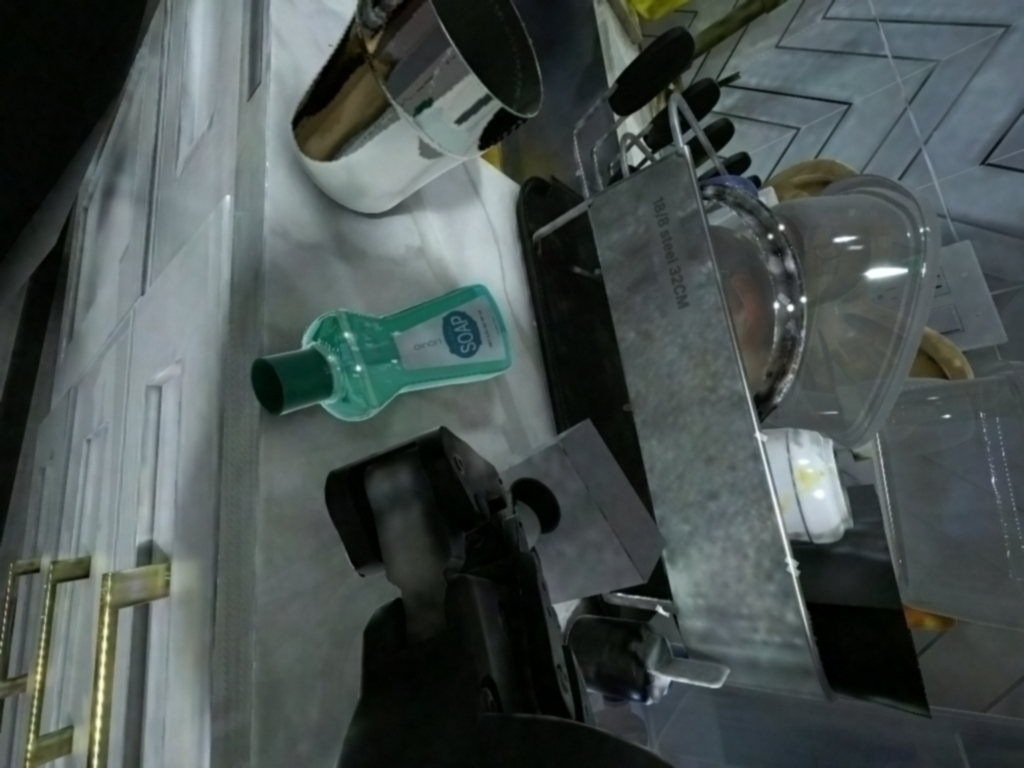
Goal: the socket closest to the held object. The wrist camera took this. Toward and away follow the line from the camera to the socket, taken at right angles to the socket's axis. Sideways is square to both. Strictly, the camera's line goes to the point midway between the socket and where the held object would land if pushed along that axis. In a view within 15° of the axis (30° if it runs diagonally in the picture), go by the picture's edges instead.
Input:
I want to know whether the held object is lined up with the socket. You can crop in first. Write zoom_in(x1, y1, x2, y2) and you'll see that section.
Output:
zoom_in(460, 440, 600, 580)
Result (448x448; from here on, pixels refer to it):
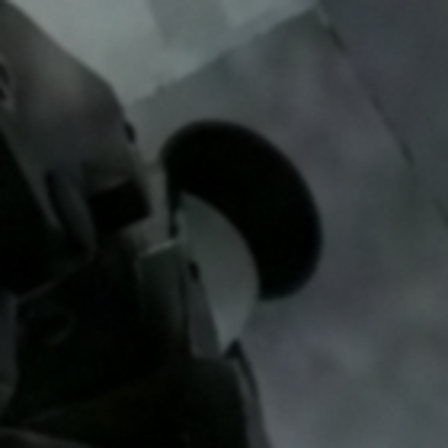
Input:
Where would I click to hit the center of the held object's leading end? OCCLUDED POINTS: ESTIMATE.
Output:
(183, 262)
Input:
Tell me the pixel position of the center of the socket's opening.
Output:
(235, 210)
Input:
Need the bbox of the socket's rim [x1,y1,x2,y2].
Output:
[160, 127, 314, 293]
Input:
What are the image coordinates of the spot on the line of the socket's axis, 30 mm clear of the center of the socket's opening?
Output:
(105, 329)
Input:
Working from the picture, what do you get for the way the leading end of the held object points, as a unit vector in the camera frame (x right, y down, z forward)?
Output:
[0.46, -0.29, 0.84]
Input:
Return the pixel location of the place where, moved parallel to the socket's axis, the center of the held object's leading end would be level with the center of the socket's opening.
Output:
(196, 250)
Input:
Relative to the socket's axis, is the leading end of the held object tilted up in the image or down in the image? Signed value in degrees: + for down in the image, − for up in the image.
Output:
-6
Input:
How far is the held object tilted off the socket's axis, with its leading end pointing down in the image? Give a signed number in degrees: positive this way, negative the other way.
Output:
-6
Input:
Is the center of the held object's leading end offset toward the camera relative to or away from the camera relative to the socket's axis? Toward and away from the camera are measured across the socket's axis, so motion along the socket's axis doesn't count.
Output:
Away
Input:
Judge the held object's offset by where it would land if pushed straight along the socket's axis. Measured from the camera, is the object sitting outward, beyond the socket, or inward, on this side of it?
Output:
Outward
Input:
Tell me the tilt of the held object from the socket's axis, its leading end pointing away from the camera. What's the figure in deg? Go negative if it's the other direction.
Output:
2
